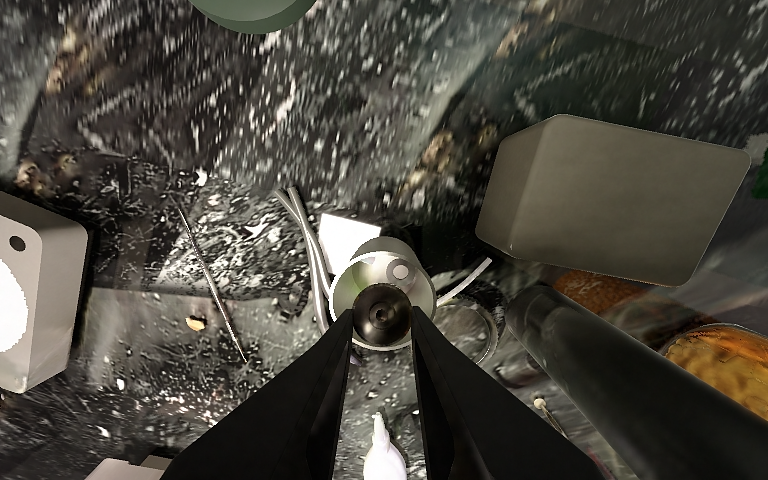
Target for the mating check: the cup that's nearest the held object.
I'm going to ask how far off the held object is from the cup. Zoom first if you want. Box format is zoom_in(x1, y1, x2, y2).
zoom_in(280, 200, 470, 390)
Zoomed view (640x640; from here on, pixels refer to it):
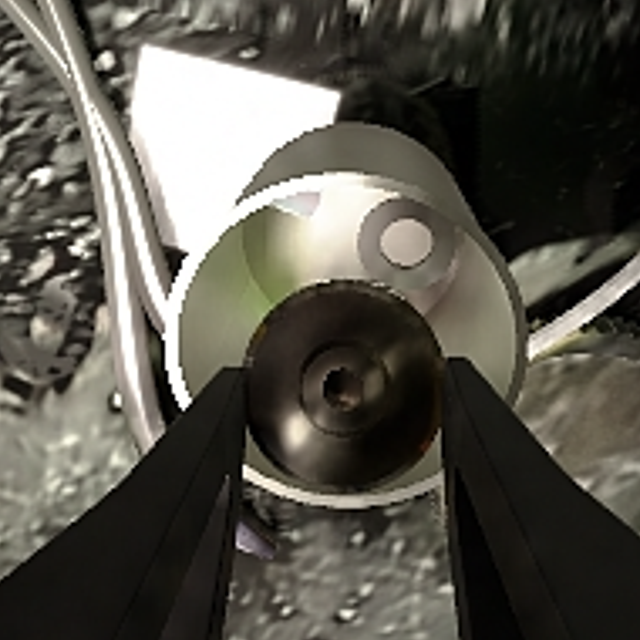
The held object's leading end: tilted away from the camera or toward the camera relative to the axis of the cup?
Away
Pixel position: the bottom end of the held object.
x=343, y=379
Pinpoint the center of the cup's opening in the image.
x=345, y=349
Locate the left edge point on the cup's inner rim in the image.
x=176, y=338
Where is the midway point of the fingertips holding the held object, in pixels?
x=343, y=394
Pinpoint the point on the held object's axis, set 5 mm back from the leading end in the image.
x=343, y=386
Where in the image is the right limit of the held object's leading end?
x=444, y=386
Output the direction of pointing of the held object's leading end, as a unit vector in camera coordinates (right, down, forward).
[0.00, 0.12, 0.99]
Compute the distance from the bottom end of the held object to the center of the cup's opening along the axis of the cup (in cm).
0.88
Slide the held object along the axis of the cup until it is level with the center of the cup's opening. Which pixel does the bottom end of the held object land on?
x=345, y=351
